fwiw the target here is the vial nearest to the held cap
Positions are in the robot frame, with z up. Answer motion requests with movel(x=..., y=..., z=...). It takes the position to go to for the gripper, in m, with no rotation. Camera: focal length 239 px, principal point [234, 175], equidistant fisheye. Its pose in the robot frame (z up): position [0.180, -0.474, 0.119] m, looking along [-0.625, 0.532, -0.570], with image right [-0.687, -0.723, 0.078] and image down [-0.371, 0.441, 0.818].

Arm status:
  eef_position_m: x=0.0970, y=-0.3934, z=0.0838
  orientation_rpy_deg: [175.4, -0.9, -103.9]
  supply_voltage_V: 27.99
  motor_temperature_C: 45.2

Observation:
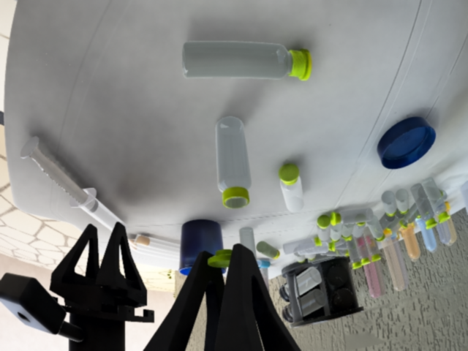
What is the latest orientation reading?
[175.4, -0.9, -103.9]
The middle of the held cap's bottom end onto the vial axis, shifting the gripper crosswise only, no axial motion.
movel(x=0.0944, y=-0.4014, z=0.0838)
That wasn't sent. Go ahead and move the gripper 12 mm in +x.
movel(x=0.1090, y=-0.3934, z=0.0838)
